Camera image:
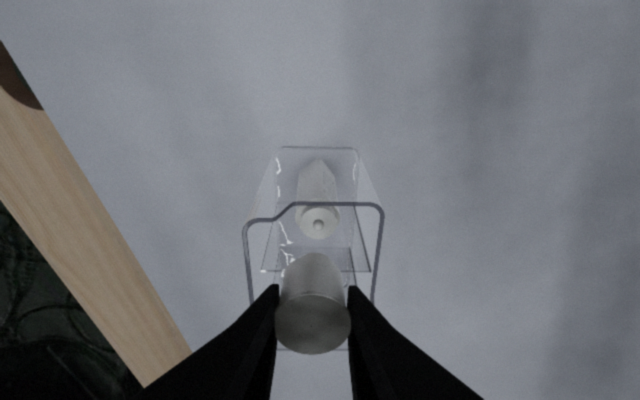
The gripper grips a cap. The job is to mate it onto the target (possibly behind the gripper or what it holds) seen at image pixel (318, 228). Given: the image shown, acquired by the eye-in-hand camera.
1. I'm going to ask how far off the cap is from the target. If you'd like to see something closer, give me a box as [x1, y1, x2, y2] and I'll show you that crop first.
[180, 200, 360, 380]
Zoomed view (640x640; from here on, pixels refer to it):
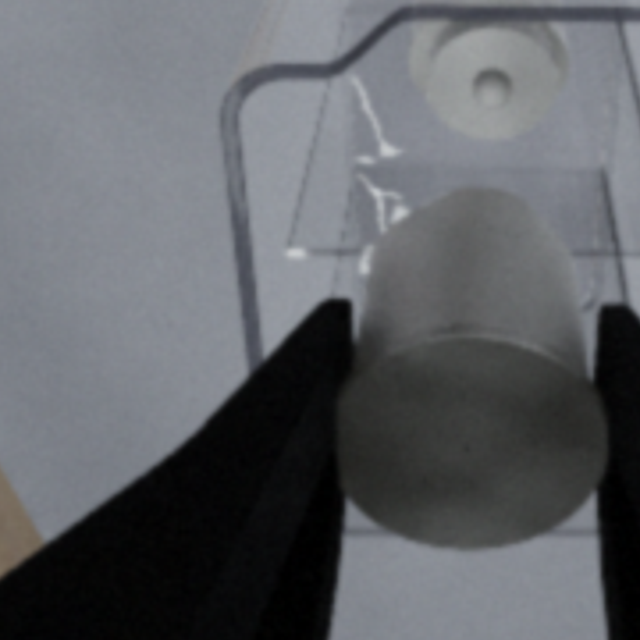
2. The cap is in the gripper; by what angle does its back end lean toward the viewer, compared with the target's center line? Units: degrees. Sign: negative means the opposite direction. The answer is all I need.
3.8
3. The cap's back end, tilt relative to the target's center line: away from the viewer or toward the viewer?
Toward
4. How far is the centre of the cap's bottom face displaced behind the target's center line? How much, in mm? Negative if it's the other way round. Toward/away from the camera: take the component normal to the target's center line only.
3.2
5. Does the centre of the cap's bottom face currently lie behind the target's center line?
Yes
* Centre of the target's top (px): (492, 99)
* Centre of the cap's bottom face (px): (472, 275)
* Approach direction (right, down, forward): [-0.01, -0.45, 0.89]
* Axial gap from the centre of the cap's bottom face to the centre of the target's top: 33.1 mm
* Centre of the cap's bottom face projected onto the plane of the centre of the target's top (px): (474, 118)
